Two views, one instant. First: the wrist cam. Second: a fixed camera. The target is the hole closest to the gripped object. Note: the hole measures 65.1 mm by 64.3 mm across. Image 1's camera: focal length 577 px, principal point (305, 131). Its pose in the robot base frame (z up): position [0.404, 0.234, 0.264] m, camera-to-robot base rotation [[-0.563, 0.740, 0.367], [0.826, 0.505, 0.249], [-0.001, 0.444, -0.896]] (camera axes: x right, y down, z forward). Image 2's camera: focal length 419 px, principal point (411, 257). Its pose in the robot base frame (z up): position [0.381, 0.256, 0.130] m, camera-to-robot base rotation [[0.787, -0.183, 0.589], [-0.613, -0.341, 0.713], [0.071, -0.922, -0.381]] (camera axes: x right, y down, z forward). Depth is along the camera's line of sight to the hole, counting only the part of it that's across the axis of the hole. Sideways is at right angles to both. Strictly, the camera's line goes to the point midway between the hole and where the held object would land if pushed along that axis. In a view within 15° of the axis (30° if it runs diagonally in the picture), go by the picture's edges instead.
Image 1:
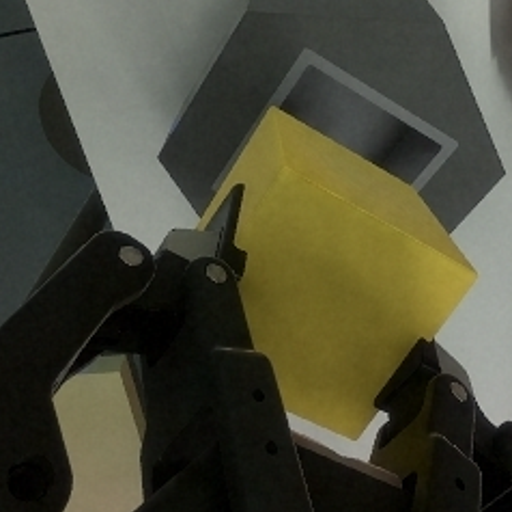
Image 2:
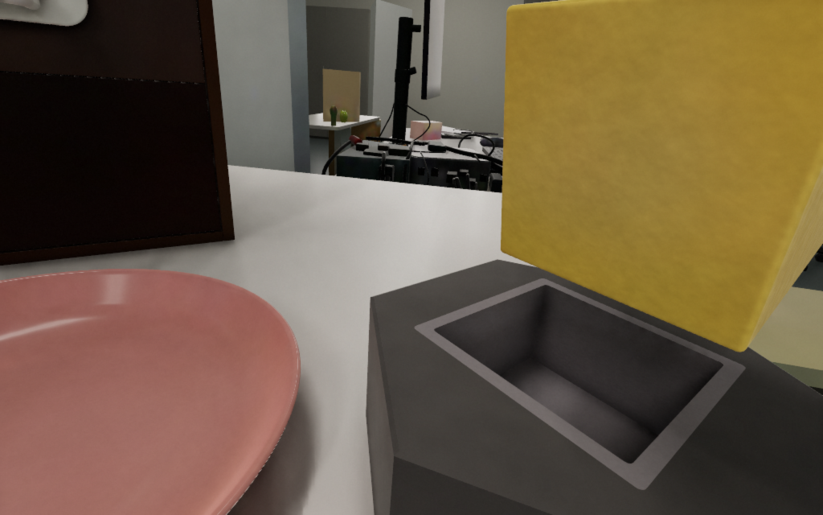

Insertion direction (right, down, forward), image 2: [-0.07, 0.92, 0.38]

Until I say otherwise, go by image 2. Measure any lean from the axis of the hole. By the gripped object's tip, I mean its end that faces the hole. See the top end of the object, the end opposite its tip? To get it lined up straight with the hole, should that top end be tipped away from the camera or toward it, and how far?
Away from the camera, 11 degrees.

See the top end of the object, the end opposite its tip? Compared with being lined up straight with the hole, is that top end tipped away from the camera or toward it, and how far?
Toward the camera, 11 degrees.

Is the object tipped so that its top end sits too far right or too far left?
left

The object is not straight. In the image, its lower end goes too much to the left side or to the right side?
right
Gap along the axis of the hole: 36.0 mm
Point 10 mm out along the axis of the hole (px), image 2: (581, 319)
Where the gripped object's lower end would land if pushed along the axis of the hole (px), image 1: (301, 165)
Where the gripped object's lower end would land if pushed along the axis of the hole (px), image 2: (619, 357)
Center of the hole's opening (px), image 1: (332, 166)
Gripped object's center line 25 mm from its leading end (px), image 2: (673, 161)
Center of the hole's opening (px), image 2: (574, 346)
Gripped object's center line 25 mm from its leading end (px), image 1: (307, 248)

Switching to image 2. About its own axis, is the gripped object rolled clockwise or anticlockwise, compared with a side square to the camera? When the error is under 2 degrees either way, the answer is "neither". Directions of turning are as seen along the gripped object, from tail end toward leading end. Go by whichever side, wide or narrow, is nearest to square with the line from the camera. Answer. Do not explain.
Clockwise
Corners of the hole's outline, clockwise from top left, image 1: (309, 63), (443, 146), (352, 253), (225, 185)
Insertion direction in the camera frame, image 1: [0.00, -0.44, 0.90]
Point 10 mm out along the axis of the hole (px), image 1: (333, 179)
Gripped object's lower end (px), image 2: (652, 249)
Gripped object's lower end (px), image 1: (300, 215)
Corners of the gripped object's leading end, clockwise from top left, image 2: (498, 252), (605, 192), (822, 245), (742, 356)

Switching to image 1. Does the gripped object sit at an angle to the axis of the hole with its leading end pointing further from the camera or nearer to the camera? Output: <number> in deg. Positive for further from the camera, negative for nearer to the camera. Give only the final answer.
10
